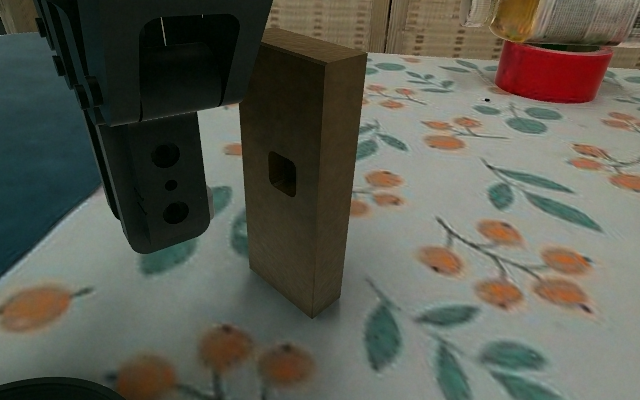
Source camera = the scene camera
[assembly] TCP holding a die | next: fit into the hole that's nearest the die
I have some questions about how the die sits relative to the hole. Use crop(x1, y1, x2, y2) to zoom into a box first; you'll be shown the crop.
crop(160, 90, 320, 250)
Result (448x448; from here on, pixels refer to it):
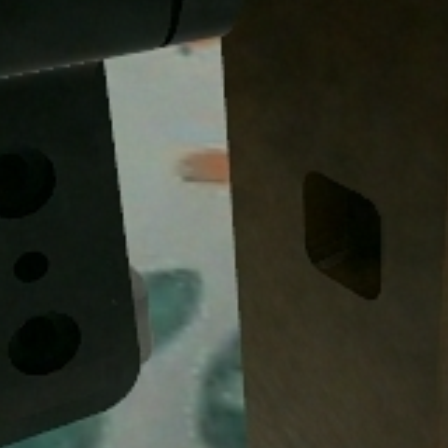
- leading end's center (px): x=136, y=297
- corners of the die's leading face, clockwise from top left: x=109, y=231, x=152, y=276, x=163, y=364, x=121, y=316
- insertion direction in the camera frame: [0.69, -0.38, 0.61]
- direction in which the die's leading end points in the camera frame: [0.80, -0.30, 0.51]
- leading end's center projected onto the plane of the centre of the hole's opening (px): x=309, y=223
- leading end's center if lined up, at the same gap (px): x=167, y=314

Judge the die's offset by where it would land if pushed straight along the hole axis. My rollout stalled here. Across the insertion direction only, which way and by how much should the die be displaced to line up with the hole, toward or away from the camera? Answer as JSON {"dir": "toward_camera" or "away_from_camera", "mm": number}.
{"dir": "toward_camera", "mm": 5.2}

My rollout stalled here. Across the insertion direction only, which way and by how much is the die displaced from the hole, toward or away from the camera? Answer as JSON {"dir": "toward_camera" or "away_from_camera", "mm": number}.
{"dir": "away_from_camera", "mm": 5.2}

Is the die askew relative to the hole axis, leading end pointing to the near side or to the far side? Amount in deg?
near side, 8 degrees

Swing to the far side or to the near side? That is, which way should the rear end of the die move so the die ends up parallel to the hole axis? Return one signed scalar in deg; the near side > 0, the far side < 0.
8

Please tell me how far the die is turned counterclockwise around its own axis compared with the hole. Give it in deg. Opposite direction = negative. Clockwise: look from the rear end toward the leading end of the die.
1
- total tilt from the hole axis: 10 degrees
